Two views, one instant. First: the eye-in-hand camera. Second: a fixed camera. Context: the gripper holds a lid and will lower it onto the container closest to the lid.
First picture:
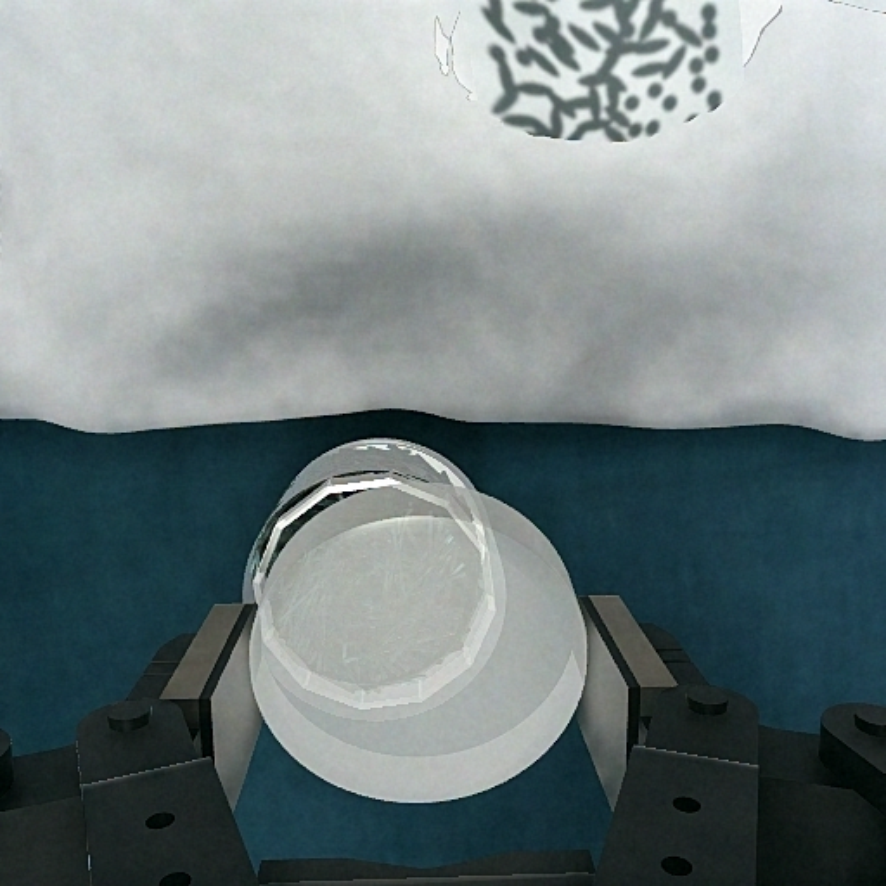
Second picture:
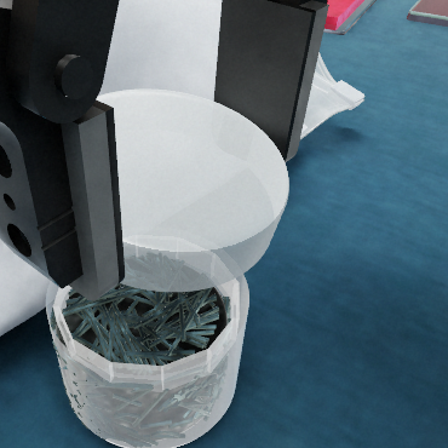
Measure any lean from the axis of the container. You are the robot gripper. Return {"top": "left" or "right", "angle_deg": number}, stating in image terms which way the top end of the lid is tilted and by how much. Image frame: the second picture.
{"top": "right", "angle_deg": 8}
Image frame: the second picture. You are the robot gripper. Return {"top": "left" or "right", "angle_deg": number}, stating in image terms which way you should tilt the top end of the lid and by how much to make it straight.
{"top": "left", "angle_deg": 8}
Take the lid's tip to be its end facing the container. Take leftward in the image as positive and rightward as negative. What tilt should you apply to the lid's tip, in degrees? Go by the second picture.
-8°
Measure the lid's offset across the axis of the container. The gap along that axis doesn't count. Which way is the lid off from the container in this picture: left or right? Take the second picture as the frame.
right
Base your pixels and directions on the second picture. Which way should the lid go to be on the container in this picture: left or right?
left
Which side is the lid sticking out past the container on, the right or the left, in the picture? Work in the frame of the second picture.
right
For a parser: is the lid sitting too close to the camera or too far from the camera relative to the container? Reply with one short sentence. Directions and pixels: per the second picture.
It is too far from the camera.
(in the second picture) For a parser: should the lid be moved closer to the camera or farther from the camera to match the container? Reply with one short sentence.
It should be moved closer to the camera.
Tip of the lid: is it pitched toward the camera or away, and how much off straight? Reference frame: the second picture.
Away, 7°
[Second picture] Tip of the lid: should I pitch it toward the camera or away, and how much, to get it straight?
Toward, 7°
